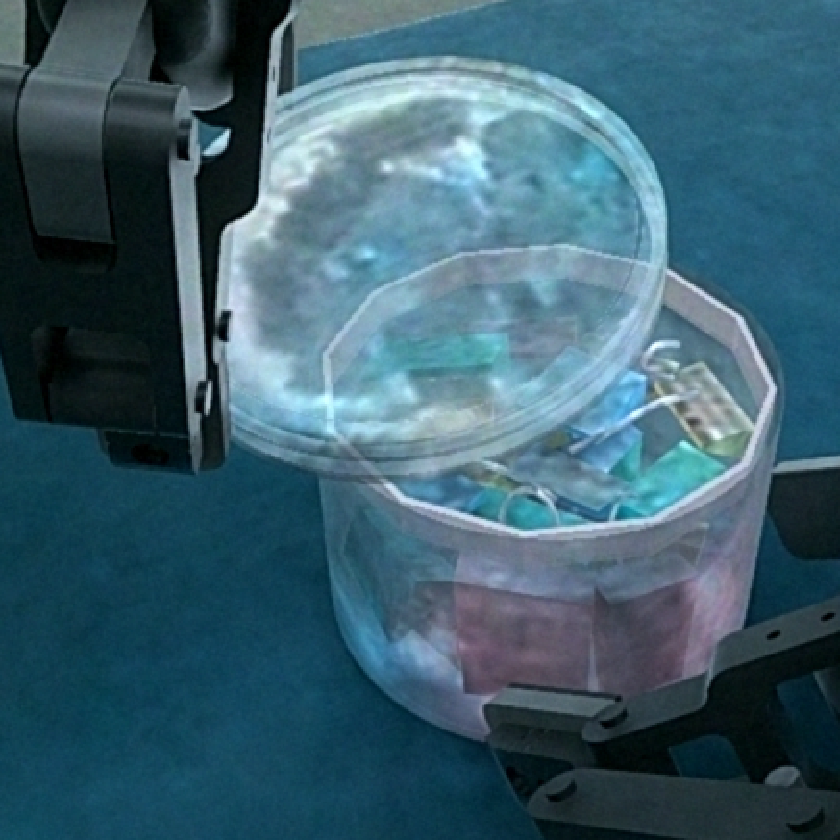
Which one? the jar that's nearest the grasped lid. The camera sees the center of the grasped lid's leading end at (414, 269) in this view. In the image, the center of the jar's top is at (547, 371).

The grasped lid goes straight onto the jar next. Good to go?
No. Swing the grasped lid's top 7° to the right and 13° away from the viewer, pivoting on its leading end. Shift the grasped lid 26.9 mm to the right and 8.4 mm toward the viewer. Then guide it straight on.
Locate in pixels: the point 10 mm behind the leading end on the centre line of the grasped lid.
(405, 235)
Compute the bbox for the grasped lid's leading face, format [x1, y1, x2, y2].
[165, 99, 667, 483]
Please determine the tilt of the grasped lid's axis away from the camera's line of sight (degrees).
43°
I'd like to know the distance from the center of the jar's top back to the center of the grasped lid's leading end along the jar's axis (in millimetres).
19.9 mm
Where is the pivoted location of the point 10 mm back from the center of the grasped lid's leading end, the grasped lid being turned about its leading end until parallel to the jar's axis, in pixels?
(412, 227)
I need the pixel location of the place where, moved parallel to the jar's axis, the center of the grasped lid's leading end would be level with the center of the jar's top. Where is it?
(417, 346)
